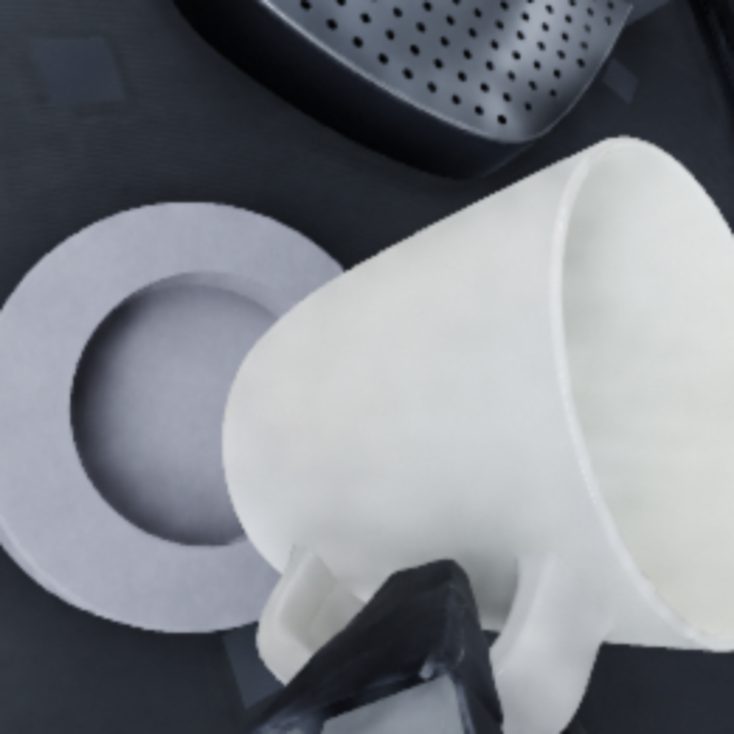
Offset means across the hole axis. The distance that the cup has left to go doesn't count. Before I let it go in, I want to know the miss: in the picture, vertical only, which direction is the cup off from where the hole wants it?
Down
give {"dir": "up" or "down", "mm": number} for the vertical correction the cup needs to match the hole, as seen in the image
{"dir": "up", "mm": 18.0}
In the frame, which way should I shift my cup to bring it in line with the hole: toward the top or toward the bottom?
top
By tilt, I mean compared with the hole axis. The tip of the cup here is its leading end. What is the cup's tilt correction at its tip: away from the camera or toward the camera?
The tip needs 15.1° away from the camera.
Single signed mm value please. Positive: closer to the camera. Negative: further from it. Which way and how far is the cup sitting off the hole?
-8.1
